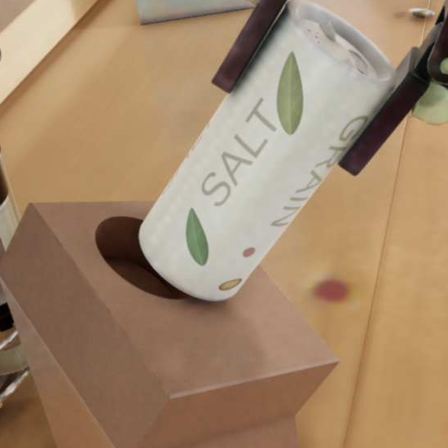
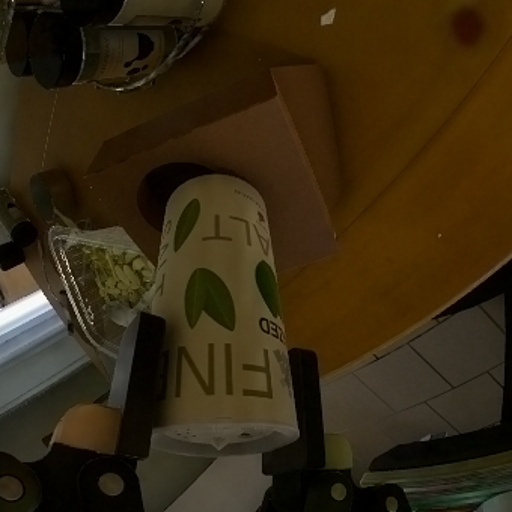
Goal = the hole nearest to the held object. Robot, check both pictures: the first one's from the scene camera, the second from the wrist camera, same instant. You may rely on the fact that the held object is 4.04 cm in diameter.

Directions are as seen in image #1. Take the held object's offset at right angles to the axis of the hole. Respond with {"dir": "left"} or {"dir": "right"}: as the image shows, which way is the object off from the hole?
{"dir": "right"}
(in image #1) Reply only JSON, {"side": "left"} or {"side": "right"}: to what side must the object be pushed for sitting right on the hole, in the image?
{"side": "left"}
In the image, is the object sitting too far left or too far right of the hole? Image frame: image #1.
Right
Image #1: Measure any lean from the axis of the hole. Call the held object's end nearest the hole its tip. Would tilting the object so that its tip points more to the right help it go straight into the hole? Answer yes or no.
yes
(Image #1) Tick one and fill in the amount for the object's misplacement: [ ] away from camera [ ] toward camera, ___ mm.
Away from camera, 5 mm
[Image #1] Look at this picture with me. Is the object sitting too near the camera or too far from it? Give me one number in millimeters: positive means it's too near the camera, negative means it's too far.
-5 mm
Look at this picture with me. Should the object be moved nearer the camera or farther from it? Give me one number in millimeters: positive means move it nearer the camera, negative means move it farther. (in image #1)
+5 mm
